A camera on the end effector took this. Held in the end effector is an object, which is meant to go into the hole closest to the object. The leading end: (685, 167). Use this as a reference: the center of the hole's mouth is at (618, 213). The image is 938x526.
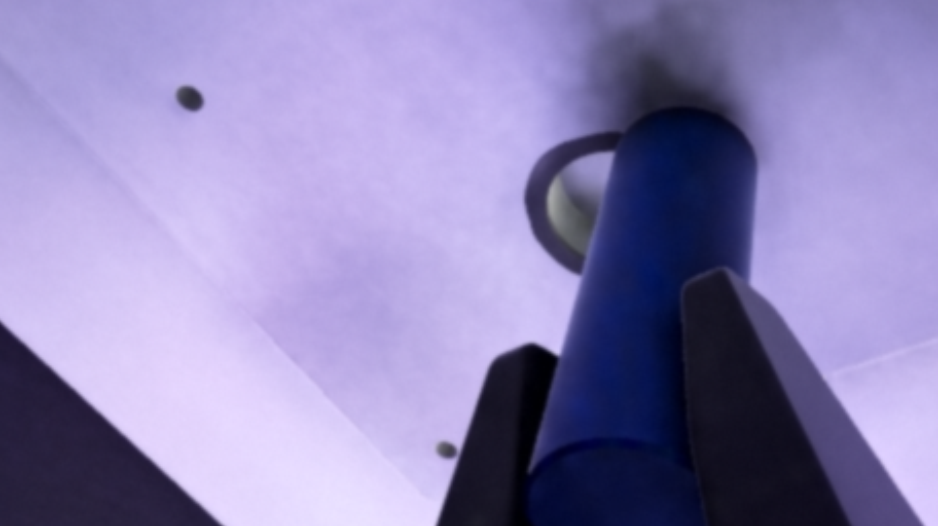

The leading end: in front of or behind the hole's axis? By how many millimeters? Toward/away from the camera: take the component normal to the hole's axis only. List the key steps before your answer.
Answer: Leading end at (685, 167), hole at (618, 213)
Gap along the axis ≈ 0.2 mm
Pushed straight in, it lands at (685, 166)
Its miss has a component of 60.8 px toward the viewer
Scale that way ≈ 7.18 px/mm
Offset = 60.8 / 7.18 = 8.5 mm
Answer: in front, 8.5 mm
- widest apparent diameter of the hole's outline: 146 px
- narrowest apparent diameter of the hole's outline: 117 px
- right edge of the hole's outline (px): (691, 229)
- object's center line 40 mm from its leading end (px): (642, 426)
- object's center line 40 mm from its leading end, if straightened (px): (637, 428)
